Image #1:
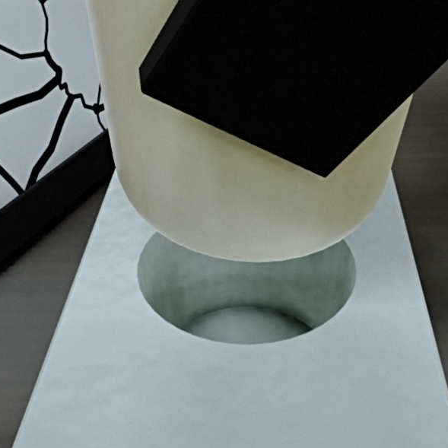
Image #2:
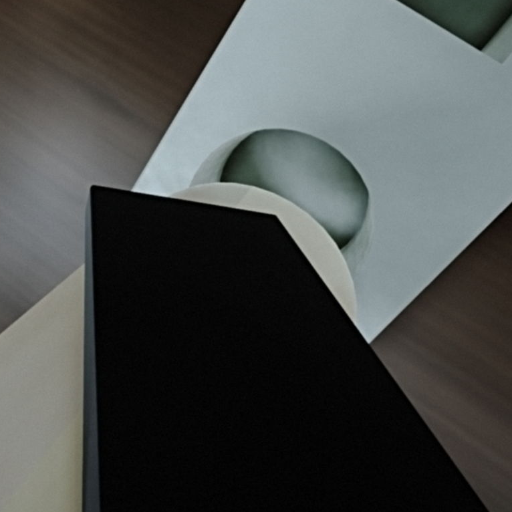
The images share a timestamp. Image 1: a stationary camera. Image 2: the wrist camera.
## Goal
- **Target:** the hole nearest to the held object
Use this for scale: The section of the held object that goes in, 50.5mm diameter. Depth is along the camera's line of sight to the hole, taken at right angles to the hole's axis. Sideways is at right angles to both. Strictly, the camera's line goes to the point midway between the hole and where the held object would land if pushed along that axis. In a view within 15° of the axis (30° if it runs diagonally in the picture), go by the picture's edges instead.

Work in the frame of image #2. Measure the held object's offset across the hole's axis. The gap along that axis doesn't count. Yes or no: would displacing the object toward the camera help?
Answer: Yes
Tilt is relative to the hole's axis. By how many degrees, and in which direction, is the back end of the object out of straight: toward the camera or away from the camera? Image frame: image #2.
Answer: 10°, away from the camera
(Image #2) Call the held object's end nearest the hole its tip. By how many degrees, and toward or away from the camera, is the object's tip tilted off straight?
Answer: 10 degrees, toward the camera.
